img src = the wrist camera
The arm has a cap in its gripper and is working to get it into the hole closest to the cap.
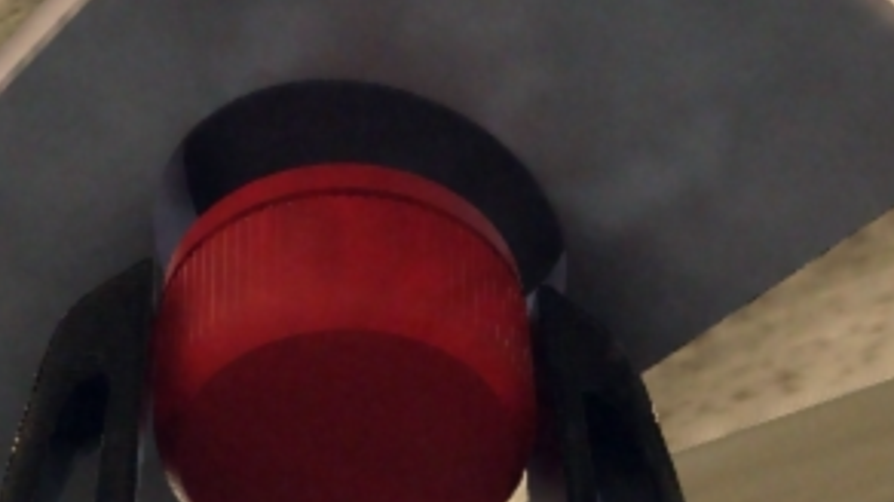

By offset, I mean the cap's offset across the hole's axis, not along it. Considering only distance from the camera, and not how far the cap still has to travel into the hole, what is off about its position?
It is too far from the camera
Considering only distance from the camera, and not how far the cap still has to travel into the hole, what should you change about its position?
Move it closer to the camera
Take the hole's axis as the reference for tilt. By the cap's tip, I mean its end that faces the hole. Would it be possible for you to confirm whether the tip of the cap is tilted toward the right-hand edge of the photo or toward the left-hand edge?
It is tilted toward the left-hand edge.
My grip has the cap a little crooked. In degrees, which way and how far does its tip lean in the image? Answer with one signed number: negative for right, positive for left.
11°
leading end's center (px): [342, 307]
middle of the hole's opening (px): [355, 255]
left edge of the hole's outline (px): [155, 196]
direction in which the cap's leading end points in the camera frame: [0.01, -0.52, 0.85]
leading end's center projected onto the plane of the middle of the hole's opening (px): [352, 270]
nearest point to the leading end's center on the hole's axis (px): [344, 292]
